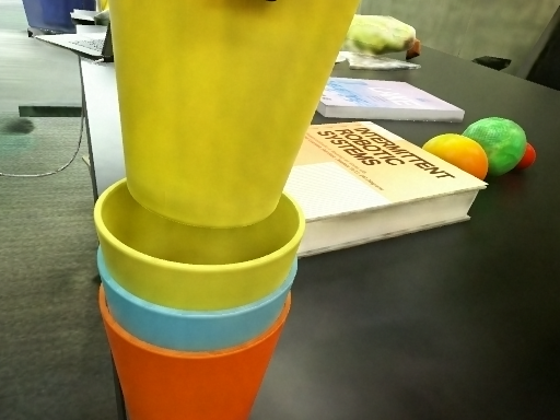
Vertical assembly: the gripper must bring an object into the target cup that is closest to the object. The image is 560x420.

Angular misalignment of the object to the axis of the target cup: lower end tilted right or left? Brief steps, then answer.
Lower end at [204, 191]
50 mm back along its center line: [224, 56]
If it were straight, that would be at [213, 55]
The difference has a component of 11.1 px right
At about 3.1 px/mm, that's 11.1 / 3.1 = 3.6 mm
Its tail end leans asin(3.6 / 50) = 4° that way, so its lower end points left
Final answer: left
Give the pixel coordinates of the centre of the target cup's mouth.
[204, 207]
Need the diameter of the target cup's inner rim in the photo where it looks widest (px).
197
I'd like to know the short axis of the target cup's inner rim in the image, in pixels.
95
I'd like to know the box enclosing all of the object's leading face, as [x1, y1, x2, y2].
[126, 160, 276, 230]
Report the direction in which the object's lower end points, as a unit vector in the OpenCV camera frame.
[-0.21, 0.87, 0.46]
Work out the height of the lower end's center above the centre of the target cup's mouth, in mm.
6.7
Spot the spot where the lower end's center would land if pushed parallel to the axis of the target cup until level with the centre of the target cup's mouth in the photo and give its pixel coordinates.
[203, 206]
